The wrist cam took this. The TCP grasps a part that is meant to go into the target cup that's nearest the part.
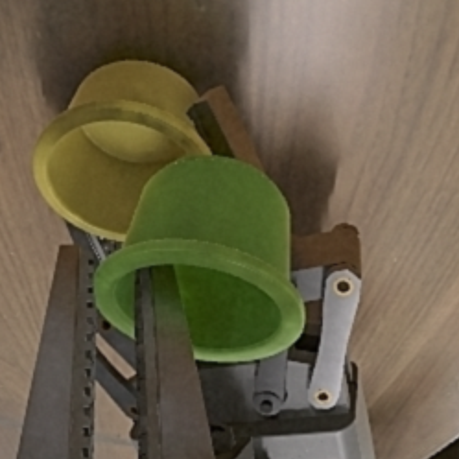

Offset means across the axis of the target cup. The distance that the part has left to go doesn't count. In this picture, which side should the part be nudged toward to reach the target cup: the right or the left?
It should be nudged toward the left.
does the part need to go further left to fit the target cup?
yes
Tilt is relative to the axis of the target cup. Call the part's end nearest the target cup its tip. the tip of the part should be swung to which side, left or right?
left
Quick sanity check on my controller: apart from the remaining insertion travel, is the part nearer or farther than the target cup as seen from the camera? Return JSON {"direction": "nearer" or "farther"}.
{"direction": "nearer"}
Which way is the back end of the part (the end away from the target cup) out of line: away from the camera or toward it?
Away from the camera
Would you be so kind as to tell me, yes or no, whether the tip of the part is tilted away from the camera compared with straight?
No
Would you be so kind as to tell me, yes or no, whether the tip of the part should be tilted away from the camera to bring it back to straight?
Yes
